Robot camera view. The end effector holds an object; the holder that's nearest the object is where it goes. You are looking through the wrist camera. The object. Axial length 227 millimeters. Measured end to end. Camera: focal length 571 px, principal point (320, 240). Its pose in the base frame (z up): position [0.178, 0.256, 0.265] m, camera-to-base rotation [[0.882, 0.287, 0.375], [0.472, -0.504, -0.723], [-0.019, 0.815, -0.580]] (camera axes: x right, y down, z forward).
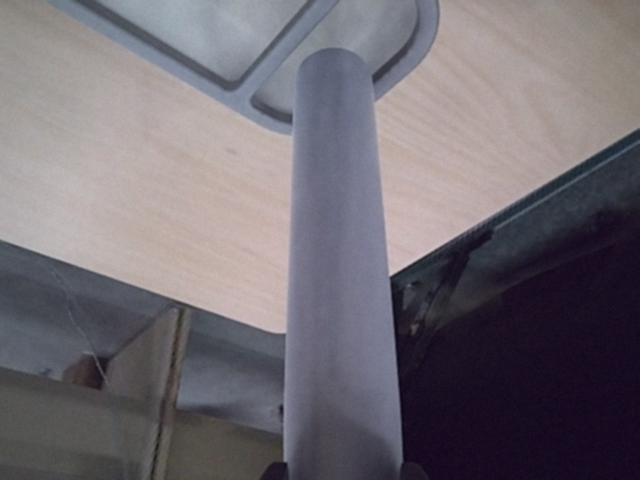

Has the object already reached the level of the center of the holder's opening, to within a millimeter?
no
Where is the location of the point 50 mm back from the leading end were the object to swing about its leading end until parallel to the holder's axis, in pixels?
(332, 198)
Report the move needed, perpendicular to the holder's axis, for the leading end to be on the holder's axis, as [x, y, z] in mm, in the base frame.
[0.5, 2.5, 0.0]
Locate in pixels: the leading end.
(333, 78)
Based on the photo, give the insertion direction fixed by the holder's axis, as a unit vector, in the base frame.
[0.00, 0.00, -1.00]
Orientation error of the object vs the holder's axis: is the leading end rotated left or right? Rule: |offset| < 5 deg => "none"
none
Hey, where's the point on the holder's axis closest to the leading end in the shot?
(338, 72)
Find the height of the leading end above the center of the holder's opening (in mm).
3.9 mm
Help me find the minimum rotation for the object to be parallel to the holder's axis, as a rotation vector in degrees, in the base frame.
[1, -1, 0]
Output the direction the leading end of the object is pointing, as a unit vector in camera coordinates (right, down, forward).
[0.00, -0.80, 0.59]
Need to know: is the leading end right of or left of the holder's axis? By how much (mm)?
left, 1.6 mm
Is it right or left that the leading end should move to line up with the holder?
right
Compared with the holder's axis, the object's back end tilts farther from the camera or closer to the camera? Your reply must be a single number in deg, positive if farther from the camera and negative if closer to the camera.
-1
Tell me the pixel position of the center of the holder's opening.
(338, 65)
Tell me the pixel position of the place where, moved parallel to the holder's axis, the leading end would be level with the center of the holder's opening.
(333, 70)
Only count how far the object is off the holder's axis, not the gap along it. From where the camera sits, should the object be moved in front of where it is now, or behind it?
in front
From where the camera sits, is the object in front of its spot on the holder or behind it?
behind
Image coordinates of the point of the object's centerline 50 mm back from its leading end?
(336, 196)
